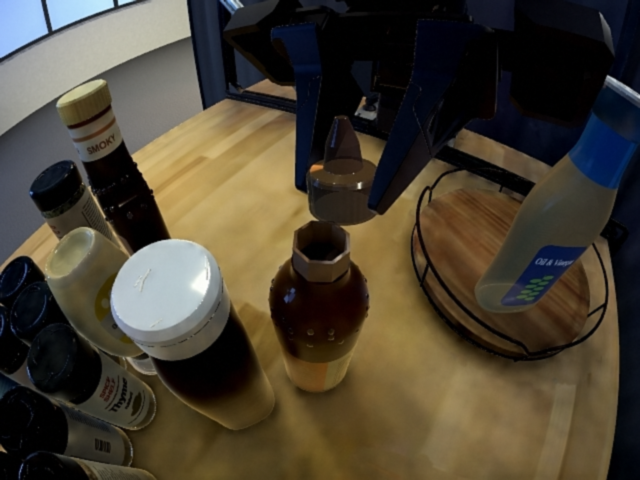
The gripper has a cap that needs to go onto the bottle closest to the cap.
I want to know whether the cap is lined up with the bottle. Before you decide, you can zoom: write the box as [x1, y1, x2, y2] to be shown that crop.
[220, 50, 470, 300]
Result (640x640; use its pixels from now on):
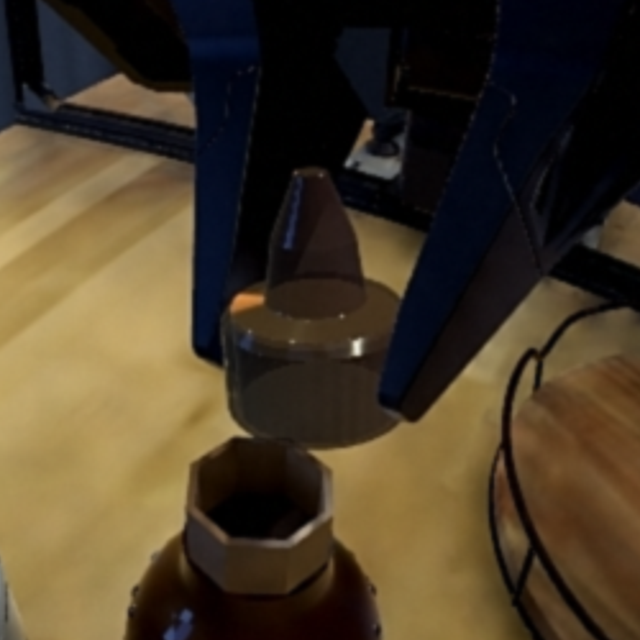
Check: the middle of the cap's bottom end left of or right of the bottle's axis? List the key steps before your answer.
Lower end at (319, 399), bottle at (260, 488)
Gap along the axis ≈ 7.3 mm
Pushed straight on, it lands at (315, 430)
Its miss has a component of 50.9 px right
Scale that way ≈ 6.02 px/mm
Offset = 50.9 / 6.02 = 8.5 mm
Answer: right
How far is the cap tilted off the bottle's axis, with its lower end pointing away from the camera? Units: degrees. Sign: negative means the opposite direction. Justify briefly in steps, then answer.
If it were straight, the cap would be seen about 48° from end-on
It's seen about 59° from end-on
Its top leans 59 - 48 = 11° away from the camera, so its lower end points towards the camera
Answer: -11
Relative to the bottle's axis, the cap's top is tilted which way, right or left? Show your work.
Lower end at (319, 399)
30 mm back along its center line: (313, 227)
If it were straight, that would be at (335, 243)
The difference has a component of 22.3 px left
At about 6.91 px/mm, that's 22.3 / 6.91 = 3.2 mm
Its top leans asin(3.2 / 30) = 6° that way, so its lower end points right
Answer: left
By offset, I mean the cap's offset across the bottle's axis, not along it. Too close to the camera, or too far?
Too far.
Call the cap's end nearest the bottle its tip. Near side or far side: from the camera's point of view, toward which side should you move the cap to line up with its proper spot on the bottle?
Near side
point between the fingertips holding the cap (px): (313, 392)
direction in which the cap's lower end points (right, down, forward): [0.07, 0.79, 0.61]
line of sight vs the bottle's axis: 41°
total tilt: 12°
